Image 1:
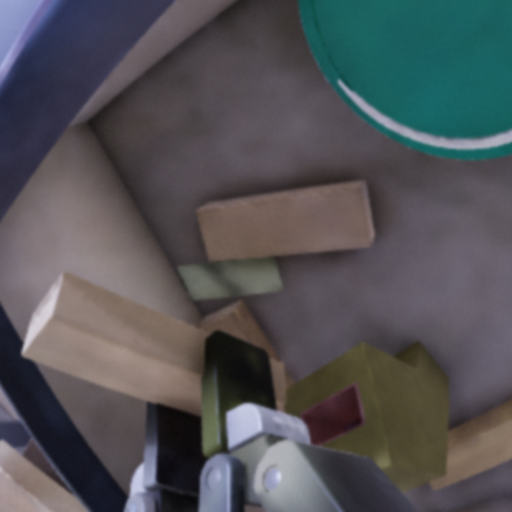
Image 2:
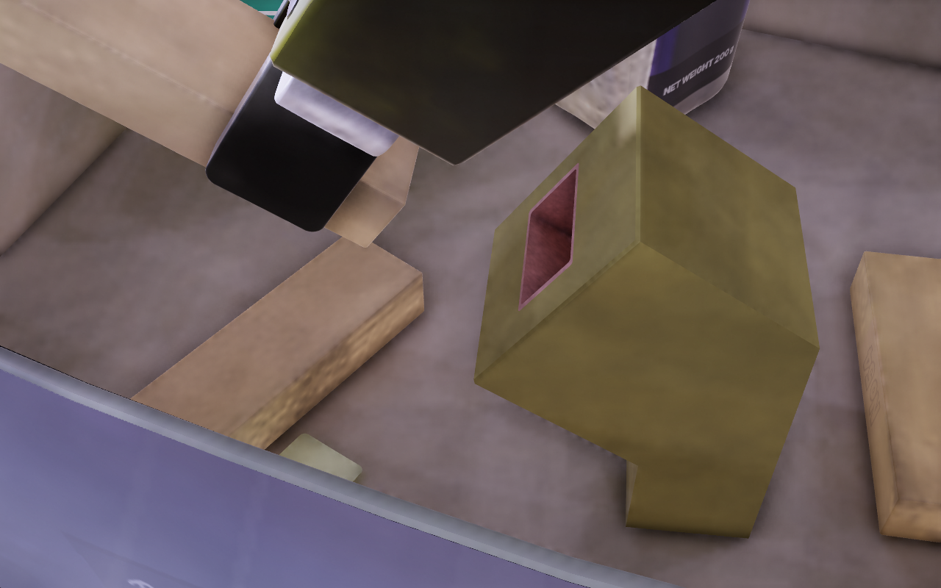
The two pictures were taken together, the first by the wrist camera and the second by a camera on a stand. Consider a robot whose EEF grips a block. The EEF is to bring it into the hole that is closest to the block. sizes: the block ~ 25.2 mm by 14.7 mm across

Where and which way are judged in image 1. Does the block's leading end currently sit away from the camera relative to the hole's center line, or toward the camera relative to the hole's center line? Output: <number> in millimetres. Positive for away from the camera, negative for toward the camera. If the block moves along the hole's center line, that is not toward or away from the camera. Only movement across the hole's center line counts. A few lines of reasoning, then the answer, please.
Image 1: leading end at (259, 396), hole at (331, 418)
Image 2: leading end at (398, 177), hole at (549, 235)
Let g be the gap along the axis, d the offset away from image 1's camera, and s the offset downward in image 1
s ≈ 0.5 mm
In image 1 it looks 24.8 mm out along the axis: 0.67 g + 0.75 d = 24.8
In image 2 it looks 28.8 mm out along the axis: 0.93 g - 0.1 d - 0.36 s = 28.8
Solving: g = 31.7 mm, d = 4.8 mm
Answer: 4.8
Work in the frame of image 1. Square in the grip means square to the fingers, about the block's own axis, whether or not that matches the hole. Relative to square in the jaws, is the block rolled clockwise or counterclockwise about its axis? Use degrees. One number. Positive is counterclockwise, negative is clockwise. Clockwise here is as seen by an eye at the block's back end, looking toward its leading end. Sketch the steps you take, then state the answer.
Across its leading end, its midline runs from (258, 377) to (259, 416)
Square in the fingers, that would run from (257, 378) to (261, 416)
So it's rolled about 6° clockwise
Answer: -6
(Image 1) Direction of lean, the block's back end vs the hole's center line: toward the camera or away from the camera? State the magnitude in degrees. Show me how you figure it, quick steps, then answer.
If it were straight, the block would be seen about 51° from end-on
It's seen about 52° from end-on
Its back end leans 52 - 51 = 1° away from the camera, so its leading end points toward the camera
Answer: away, 1°
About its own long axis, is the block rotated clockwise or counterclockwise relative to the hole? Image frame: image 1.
clockwise
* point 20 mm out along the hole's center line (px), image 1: (293, 406)
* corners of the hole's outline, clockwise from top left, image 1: (302, 413), (354, 384), (362, 423), (307, 449)
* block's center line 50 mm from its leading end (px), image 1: (124, 348)
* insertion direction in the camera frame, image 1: [0.82, 0.41, 0.41]
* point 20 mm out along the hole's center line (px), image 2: (462, 185)
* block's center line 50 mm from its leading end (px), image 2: (136, 36)
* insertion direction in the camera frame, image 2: [0.83, 0.45, 0.34]
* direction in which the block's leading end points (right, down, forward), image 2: [0.84, 0.43, 0.34]
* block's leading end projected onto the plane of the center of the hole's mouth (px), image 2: (539, 257)
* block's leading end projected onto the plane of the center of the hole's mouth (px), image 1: (321, 416)
